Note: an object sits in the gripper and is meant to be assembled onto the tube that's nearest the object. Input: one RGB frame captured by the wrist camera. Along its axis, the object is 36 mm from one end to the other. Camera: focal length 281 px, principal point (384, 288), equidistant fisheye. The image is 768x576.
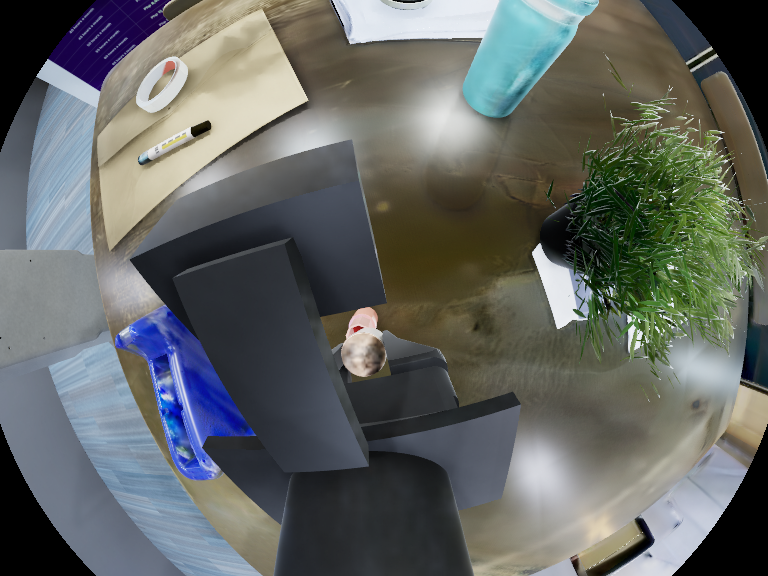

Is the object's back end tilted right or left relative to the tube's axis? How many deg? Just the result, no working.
4 degrees left

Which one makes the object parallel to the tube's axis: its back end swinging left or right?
Right

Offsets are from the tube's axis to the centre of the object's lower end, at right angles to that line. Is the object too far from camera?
No

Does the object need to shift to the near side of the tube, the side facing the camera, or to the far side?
far

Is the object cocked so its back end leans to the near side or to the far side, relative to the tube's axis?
Near side

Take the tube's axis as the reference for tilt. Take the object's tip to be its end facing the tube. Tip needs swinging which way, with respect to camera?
Toward the camera.

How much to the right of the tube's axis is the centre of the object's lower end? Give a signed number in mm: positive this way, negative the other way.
10

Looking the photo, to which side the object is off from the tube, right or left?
Right

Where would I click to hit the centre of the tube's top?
(358, 336)

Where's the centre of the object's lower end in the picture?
(369, 346)

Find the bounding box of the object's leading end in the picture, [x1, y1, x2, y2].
[350, 327, 388, 364]

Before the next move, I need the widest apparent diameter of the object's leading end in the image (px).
38

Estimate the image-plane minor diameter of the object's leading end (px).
37

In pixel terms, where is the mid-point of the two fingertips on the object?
(366, 345)

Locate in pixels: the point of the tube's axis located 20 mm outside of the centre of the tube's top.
(356, 343)

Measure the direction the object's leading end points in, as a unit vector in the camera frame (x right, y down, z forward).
[0.05, 0.07, 1.00]

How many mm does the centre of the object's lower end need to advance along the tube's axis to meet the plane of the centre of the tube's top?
Hard to tell from this far: about 21 to 45 mm. A closer look would settle it.

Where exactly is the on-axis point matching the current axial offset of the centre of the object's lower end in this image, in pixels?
(354, 346)

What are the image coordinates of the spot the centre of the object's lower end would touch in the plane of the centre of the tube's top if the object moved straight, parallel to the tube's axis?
(371, 335)

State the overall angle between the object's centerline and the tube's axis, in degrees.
9
